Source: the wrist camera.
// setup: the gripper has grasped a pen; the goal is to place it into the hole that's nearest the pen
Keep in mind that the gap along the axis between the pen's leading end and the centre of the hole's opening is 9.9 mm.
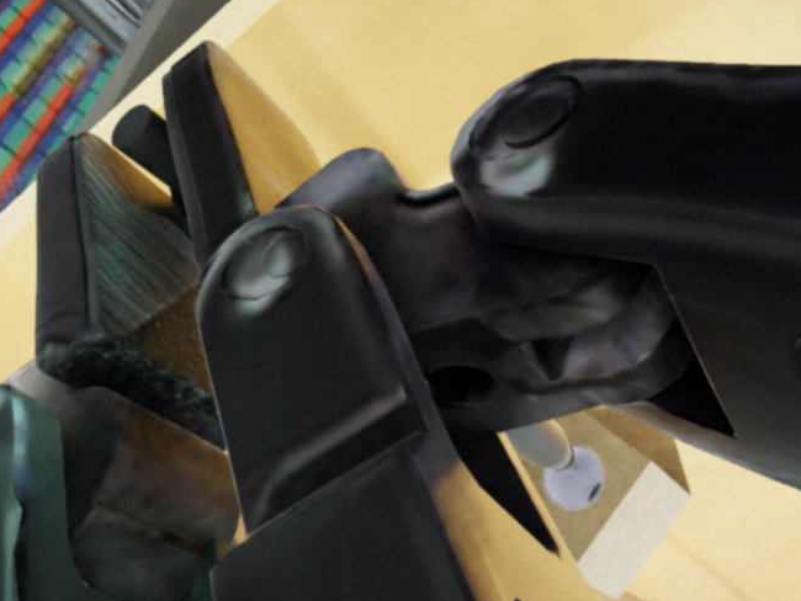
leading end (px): (574, 467)
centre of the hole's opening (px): (572, 476)
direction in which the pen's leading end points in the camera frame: [0.56, 0.50, 0.66]
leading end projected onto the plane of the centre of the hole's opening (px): (590, 478)

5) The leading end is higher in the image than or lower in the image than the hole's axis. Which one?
lower

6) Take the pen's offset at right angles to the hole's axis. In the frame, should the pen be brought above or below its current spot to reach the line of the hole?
Above

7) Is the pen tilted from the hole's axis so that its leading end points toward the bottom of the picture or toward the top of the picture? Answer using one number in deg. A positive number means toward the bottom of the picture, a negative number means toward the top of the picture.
1

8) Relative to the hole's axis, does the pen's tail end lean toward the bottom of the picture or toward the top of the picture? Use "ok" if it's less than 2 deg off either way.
ok
